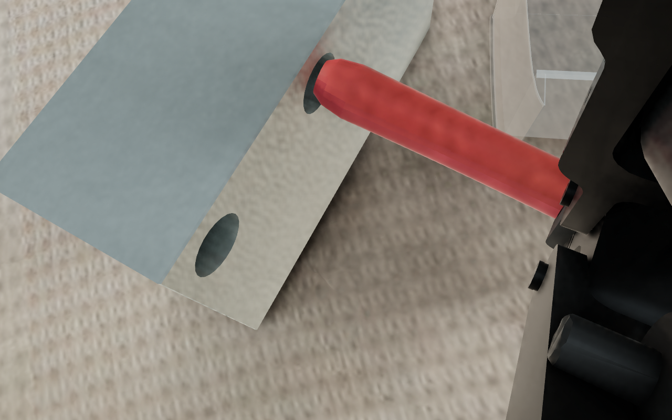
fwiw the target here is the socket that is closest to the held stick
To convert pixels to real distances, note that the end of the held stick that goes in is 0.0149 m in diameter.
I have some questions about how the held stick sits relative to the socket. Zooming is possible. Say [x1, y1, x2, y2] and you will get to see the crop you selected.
[250, 0, 500, 250]
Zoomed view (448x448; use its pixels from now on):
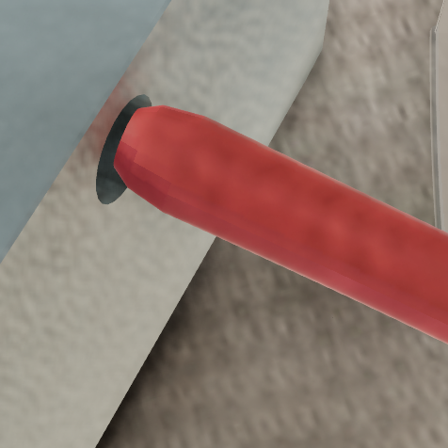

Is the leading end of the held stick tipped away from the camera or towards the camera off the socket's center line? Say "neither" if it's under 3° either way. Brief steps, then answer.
If it were straight, the held stick would be seen about 69° from end-on
It's seen about 80° from end-on
Its rear end leans 80 - 69 = 11° away from the camera, so its leading end points towards the camera
Final answer: towards

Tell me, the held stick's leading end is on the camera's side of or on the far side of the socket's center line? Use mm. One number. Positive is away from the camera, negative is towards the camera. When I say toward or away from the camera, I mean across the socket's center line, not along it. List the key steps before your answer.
Leading end at (126, 137), socket at (125, 150)
Gap along the axis ≈ 1.8 mm
Pushed straight in, it lands at (115, 132)
Its miss has a component of 15.0 px towards the camera
Scale that way ≈ 2.45 px/mm
Offset = 15.0 / 2.45 = 6.1 mm
Final answer: -6.1

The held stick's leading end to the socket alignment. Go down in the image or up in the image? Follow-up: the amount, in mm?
1.9 mm down

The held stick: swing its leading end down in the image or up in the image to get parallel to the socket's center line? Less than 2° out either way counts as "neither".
down
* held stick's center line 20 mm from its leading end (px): (249, 197)
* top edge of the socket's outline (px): (146, 94)
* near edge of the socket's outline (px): (104, 142)
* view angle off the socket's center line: 69°
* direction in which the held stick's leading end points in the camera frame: [-0.89, -0.45, 0.03]
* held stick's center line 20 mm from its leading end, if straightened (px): (250, 188)
